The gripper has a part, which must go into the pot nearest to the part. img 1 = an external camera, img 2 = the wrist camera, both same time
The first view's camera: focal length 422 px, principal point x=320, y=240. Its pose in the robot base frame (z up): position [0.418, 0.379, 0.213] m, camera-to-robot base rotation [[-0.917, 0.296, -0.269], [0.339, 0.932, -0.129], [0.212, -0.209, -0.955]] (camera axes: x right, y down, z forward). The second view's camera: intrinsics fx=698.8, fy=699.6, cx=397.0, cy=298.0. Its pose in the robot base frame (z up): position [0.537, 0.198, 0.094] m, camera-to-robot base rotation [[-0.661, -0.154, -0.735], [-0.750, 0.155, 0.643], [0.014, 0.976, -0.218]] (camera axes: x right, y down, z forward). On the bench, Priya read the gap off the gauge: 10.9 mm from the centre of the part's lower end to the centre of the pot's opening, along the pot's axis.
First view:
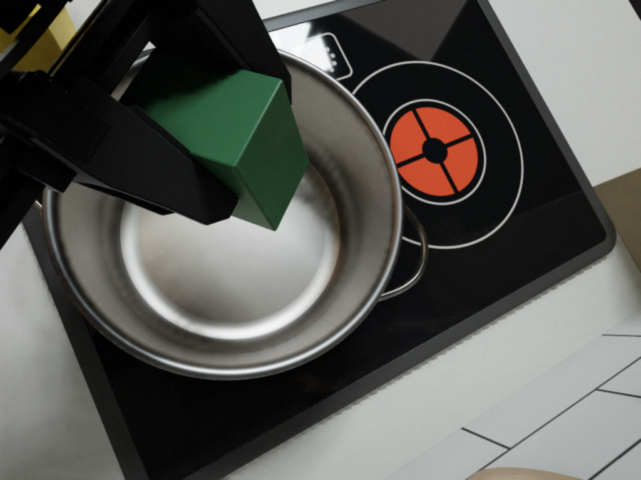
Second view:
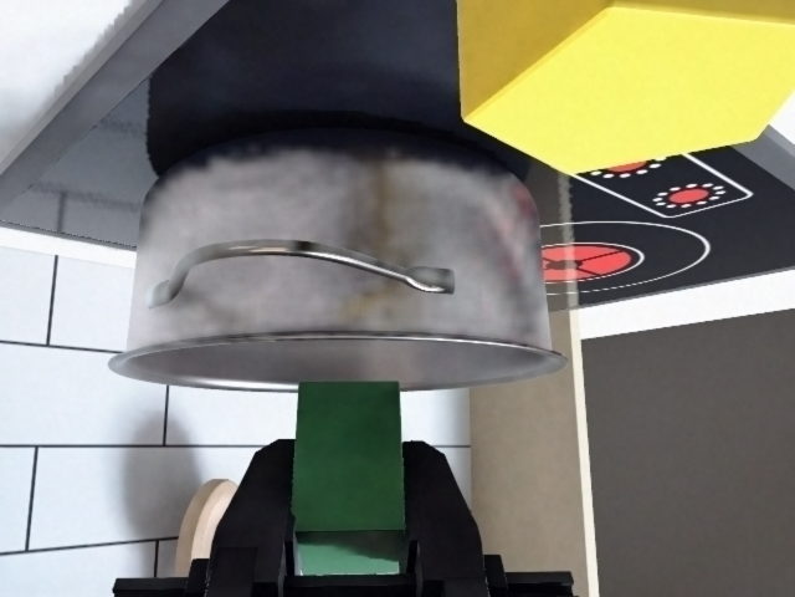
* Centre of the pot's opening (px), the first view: x=239, y=195
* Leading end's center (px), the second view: x=350, y=413
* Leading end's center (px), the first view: x=240, y=179
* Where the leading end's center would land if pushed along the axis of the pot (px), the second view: x=350, y=373
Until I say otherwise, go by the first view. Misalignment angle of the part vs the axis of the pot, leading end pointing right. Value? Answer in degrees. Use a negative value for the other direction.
21
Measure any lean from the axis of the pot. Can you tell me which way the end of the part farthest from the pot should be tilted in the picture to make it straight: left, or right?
Right
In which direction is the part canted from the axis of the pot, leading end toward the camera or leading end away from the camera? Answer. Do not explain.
Toward
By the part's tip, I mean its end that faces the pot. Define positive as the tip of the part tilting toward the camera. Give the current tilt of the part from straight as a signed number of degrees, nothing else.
8
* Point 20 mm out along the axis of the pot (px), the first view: x=241, y=174
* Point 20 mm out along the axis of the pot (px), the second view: x=343, y=447
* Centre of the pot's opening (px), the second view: x=343, y=374
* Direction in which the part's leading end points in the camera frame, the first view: [0.15, 0.36, 0.92]
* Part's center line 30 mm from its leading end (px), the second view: x=349, y=523
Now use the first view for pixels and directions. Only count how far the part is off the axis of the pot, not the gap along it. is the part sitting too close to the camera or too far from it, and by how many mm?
too far from the camera, 2 mm
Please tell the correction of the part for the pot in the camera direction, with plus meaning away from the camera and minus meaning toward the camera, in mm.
-2 mm
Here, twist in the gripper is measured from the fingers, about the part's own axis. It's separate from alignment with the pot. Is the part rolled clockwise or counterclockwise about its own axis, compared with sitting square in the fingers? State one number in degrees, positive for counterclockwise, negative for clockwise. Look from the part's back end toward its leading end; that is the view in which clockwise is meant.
1
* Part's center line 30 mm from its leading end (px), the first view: x=203, y=121
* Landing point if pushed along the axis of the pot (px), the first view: x=239, y=190
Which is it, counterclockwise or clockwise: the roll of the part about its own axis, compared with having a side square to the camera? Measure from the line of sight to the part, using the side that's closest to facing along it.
Counterclockwise
